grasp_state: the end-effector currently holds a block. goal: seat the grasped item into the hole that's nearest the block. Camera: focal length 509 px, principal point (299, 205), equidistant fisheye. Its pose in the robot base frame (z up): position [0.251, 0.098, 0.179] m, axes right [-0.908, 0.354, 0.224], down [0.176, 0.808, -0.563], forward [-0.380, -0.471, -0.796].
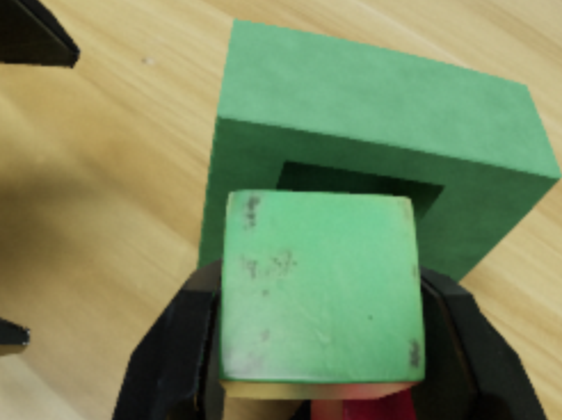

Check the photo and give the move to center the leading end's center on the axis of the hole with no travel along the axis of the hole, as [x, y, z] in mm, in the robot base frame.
[-12.6, 5.1, -14.7]
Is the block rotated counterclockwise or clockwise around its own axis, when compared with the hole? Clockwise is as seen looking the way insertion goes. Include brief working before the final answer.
Across its leading end, its midline runs from (230, 225) to (390, 231)
Matched to the hole, that would run from (230, 221) to (387, 235)
So it's rolled about 8° counterclockwise
Answer: counterclockwise
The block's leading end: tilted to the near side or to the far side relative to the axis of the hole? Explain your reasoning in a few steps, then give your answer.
If it were straight, the block would be seen about 57° from end-on
It's seen about 66° from end-on
Its tail end leans 66 - 57 = 9° to the far side, so its leading end points to the near side
Answer: near side
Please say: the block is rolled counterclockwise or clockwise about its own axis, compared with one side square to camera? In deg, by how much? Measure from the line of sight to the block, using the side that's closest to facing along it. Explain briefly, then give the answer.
Across its leading end, its midline runs from (230, 225) to (390, 231)
Square to the camera, that would run from (231, 229) to (392, 227)
So it's rolled about 7° clockwise
Answer: clockwise, 7°
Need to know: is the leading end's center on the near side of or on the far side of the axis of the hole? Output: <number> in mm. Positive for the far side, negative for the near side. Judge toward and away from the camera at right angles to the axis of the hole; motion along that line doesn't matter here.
-18.0
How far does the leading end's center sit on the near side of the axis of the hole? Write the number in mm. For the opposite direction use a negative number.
18.0
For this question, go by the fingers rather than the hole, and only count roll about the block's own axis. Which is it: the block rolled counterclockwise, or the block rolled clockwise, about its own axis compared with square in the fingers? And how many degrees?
clockwise, 2°
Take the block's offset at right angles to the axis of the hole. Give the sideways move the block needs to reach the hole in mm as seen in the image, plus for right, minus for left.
+8.8 mm
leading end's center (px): (311, 228)
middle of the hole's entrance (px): (345, 220)
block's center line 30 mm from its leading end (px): (312, 351)
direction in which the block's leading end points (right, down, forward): [0.00, -0.90, 0.44]
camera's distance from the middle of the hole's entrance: 14.6 cm
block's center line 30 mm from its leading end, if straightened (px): (312, 346)
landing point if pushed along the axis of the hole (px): (311, 182)
